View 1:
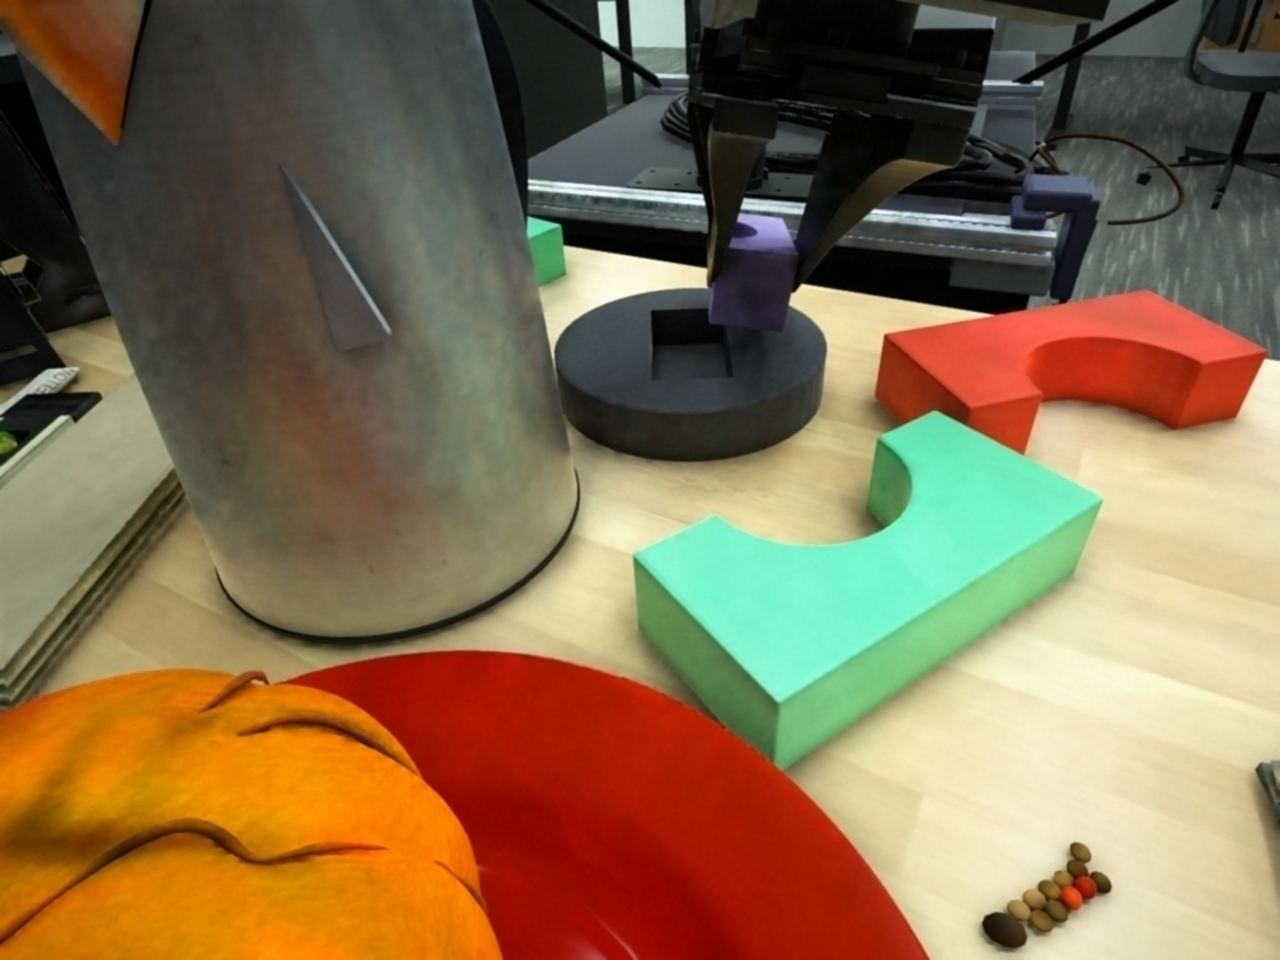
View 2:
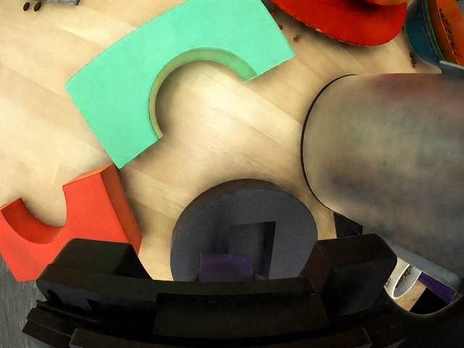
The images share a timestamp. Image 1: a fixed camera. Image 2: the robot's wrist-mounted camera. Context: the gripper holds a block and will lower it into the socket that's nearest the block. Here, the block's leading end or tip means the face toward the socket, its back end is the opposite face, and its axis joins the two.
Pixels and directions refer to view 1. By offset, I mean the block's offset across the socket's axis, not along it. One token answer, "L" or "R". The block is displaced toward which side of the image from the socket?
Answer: R
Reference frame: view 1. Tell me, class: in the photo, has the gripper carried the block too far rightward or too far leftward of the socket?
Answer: It has carried it too far rightward.
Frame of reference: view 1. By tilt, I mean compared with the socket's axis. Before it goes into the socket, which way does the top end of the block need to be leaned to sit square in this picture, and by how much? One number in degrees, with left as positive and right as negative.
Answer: 8.2°
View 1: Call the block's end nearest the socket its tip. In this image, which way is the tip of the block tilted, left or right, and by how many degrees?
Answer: Left, 8.2 degrees
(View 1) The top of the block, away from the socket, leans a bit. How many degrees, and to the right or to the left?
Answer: 8.2° to the right
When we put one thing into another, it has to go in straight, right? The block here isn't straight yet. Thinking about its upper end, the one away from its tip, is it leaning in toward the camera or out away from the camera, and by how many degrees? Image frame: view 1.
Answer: Out away from the camera, 5.8 degrees.
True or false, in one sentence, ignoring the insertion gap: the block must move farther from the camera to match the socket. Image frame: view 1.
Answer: False, it must not move farther from the camera.
